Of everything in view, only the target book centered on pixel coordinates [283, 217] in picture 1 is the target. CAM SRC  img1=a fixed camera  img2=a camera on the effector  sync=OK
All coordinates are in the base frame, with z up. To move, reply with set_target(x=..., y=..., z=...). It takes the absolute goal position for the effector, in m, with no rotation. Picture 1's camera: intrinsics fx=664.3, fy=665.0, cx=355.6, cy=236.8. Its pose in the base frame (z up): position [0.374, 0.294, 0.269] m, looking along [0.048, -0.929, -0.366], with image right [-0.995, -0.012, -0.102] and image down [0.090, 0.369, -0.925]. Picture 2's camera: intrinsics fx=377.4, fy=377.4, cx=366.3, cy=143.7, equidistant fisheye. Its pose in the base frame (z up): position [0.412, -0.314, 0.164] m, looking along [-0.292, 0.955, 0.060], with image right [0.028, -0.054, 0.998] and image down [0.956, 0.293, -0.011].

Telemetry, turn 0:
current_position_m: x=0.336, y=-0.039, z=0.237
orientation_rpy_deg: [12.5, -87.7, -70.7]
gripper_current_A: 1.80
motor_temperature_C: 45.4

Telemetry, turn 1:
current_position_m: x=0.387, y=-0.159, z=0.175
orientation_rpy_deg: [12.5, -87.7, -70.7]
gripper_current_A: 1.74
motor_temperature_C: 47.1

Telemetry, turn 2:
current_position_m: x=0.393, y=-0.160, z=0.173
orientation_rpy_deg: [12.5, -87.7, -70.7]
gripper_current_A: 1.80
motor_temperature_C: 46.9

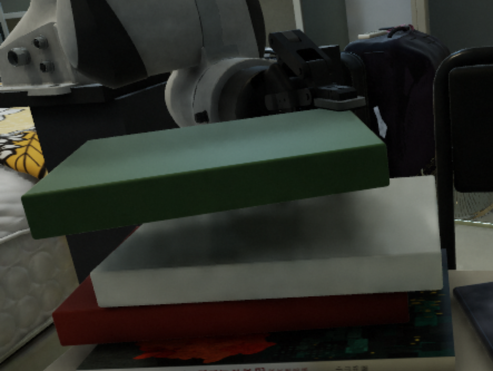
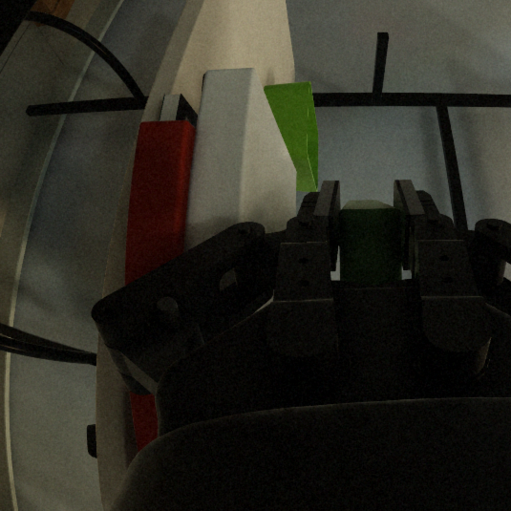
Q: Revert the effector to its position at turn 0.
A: set_target(x=0.336, y=-0.039, z=0.237)

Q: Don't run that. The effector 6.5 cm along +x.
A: set_target(x=0.458, y=-0.160, z=0.173)
